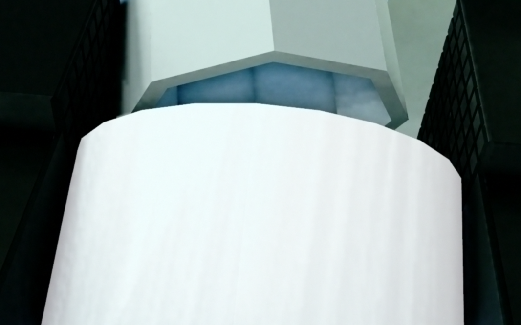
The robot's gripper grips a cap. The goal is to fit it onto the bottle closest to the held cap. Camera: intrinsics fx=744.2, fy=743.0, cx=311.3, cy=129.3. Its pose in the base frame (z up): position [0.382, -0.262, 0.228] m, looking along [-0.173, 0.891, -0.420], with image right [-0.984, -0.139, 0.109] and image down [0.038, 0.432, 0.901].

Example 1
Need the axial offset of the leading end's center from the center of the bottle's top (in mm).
6
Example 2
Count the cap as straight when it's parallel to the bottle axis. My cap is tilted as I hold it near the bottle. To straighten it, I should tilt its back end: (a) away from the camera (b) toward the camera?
b
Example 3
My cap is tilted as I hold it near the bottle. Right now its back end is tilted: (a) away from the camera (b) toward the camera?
a
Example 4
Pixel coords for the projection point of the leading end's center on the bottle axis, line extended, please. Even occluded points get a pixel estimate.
[272, 190]
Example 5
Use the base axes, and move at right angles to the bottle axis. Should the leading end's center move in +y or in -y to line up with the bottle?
+y
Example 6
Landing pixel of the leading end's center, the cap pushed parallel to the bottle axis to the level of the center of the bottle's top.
[264, 119]
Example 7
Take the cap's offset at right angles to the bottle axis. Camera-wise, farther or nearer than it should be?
Nearer
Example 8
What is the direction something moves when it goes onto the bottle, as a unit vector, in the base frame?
[0.00, 0.00, -1.00]
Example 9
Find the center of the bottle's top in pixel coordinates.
[266, 127]
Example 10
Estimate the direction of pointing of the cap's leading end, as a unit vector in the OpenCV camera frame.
[0.06, -0.92, 0.39]
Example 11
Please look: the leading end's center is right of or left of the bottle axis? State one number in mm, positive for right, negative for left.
0
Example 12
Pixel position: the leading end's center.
[269, 183]
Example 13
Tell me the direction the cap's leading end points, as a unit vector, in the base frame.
[-0.17, -0.05, -0.98]
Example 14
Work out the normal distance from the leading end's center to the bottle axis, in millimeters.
2
